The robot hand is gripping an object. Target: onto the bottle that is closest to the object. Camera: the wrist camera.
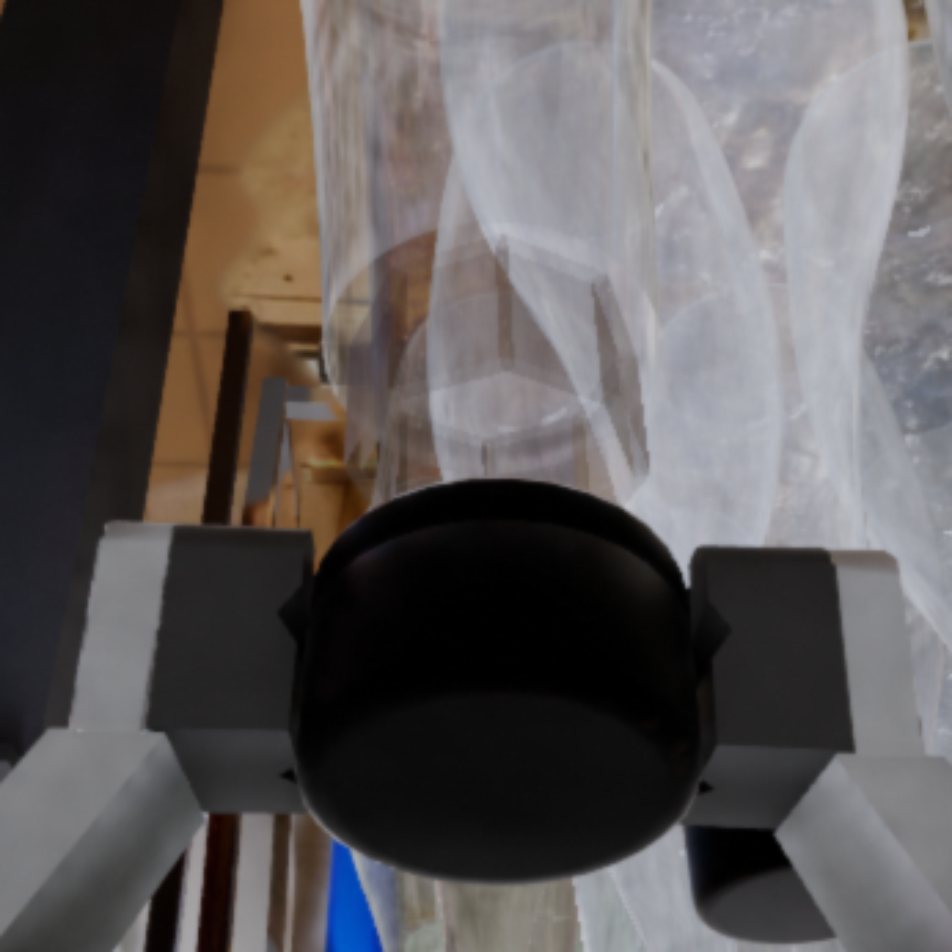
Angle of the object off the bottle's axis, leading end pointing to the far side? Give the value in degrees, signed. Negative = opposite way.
4
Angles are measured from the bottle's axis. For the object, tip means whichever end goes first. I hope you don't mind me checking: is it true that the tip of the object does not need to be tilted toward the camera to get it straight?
No
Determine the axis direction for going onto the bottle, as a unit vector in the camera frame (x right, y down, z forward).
[-0.04, -0.83, 0.56]
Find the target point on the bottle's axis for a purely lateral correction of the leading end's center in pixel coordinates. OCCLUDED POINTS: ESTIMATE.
(501, 562)
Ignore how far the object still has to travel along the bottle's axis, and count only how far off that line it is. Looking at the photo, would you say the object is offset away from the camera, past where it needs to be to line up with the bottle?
Yes
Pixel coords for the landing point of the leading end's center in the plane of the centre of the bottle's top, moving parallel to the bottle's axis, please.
(496, 518)
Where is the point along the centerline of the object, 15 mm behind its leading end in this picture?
(499, 765)
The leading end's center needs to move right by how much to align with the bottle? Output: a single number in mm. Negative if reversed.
0
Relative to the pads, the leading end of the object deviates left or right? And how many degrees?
0 degrees
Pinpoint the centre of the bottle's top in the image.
(498, 470)
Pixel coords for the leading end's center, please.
(499, 609)
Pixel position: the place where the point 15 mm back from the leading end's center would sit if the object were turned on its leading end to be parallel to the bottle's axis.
(504, 772)
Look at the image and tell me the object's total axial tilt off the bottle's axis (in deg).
4 degrees
